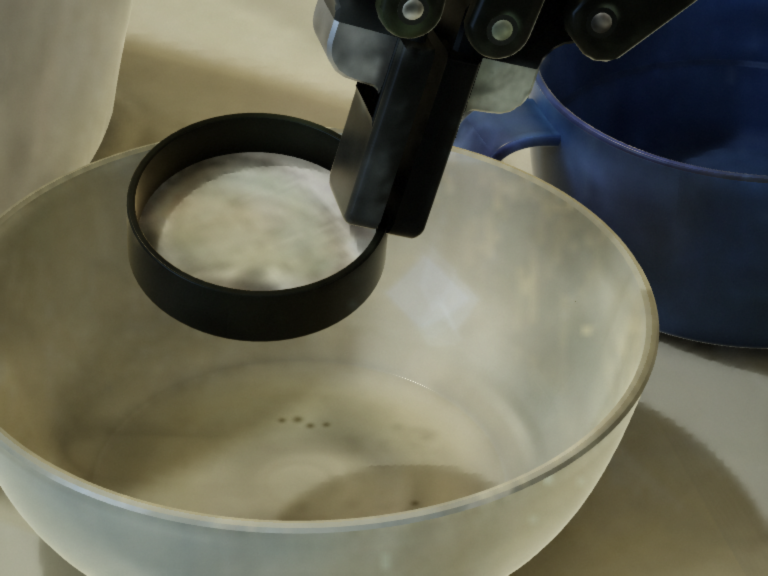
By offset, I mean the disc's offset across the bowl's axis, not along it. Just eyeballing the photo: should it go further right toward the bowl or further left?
It should go further right.
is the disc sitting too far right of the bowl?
no
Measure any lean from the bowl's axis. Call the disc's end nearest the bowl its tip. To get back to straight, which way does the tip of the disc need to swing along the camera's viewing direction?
Toward the camera
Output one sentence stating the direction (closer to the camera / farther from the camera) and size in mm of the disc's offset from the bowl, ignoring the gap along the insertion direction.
The disc is 2 mm closer to the camera.
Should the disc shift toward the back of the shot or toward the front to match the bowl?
Toward the back
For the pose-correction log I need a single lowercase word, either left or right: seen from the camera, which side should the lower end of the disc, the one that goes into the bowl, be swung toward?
right
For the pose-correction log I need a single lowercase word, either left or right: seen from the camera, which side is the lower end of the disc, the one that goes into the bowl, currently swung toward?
left
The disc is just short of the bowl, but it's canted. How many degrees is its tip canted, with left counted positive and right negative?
+2°
